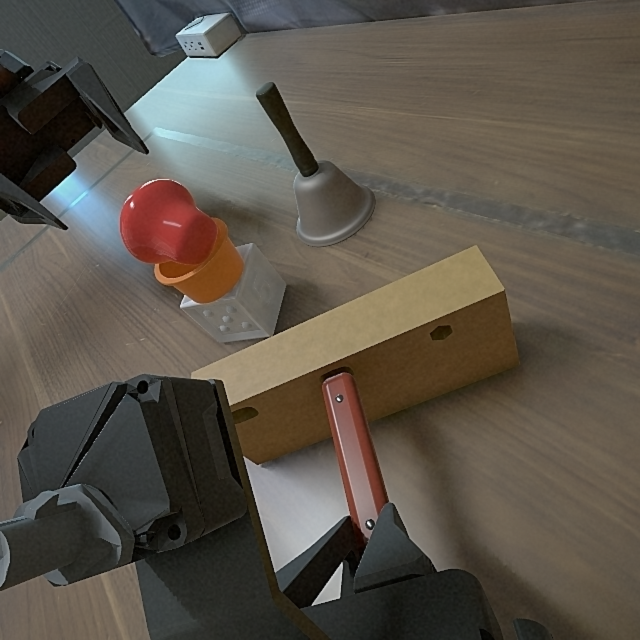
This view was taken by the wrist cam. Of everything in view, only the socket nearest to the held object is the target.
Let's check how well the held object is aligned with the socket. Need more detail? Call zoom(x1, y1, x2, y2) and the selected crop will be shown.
zoom(250, 320, 430, 500)
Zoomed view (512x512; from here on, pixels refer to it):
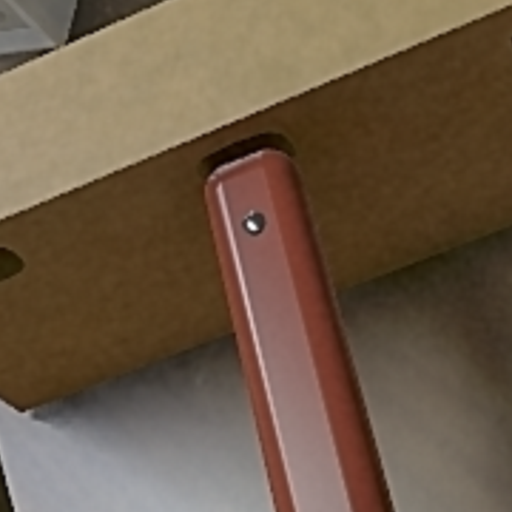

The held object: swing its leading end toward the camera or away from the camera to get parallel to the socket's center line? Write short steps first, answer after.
Leading end at (248, 163)
50 mm back along its center line: (318, 445)
If it were straight, that would be at (311, 432)
The difference has a component of 17.3 px away from the camera
At about 2.68 px/mm, that's 17.3 / 2.68 = 6.5 mm
Its rear end leans asin(6.5 / 50) = 7° that way, so its leading end points toward the camera
So: away

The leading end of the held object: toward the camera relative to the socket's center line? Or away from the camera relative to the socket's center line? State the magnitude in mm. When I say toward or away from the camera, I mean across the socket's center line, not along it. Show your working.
Leading end at (248, 163), socket at (245, 160)
Gap along the axis ≈ 3.6 mm
Pushed straight in, it lands at (244, 146)
Its miss has a component of 12.9 px toward the camera
Scale that way ≈ 3.23 px/mm
Offset = 12.9 / 3.23 = 4.0 mm
So: toward, 4.0 mm

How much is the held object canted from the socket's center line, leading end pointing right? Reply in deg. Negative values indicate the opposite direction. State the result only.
-1
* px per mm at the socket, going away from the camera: 3.2
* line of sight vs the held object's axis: 63 deg
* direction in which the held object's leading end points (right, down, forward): [-0.20, -0.80, 0.57]
